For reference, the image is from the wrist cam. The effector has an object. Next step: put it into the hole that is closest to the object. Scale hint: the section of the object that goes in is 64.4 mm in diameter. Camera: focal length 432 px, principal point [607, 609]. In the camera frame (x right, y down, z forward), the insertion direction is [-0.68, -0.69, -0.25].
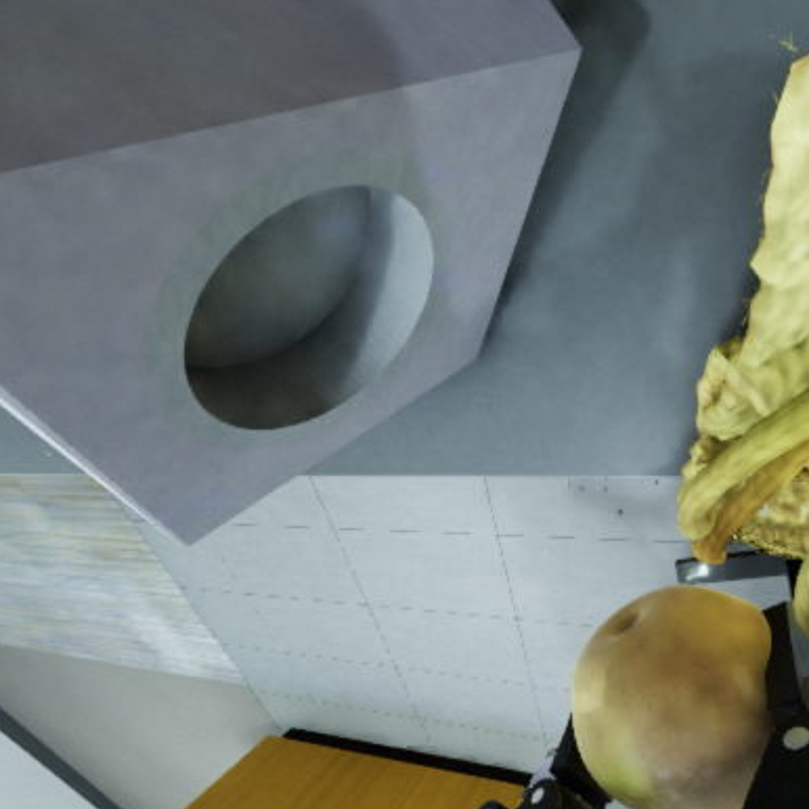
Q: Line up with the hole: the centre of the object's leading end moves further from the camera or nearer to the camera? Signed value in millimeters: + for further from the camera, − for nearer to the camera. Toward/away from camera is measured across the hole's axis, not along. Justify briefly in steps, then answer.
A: Leading end at [621, 620], hole at [330, 328]
Gap along the axis ≈ 99.4 mm
Pushed straight in, it lands at [314, 309]
Its miss has a component of 24.1 px nearer to the camera
Scale that way ≈ 2.9 px/mm
Offset = 24.1 / 2.9 = 8.3 mm
So: 8.3
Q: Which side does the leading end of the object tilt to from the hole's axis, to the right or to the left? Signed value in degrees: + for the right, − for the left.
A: 6
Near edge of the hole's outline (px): [239, 237]
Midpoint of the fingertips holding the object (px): [687, 656]
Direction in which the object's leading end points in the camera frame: [-0.60, -0.76, -0.26]
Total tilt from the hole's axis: 6°
